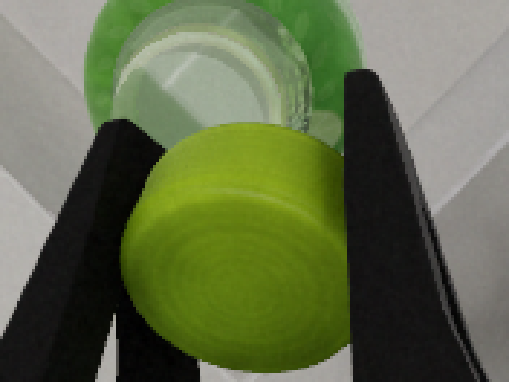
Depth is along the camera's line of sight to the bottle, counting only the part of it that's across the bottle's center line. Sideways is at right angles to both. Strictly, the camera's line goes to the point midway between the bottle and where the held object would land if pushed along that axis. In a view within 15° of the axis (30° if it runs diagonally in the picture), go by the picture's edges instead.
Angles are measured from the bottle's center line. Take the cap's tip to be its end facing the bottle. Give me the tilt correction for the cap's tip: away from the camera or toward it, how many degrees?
Away from the camera, 19°
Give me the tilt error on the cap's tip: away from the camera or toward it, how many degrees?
Toward the camera, 19°
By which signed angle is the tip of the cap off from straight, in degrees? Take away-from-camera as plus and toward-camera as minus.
-19°
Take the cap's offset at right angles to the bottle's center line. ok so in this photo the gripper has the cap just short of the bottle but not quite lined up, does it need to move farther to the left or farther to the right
farther to the left
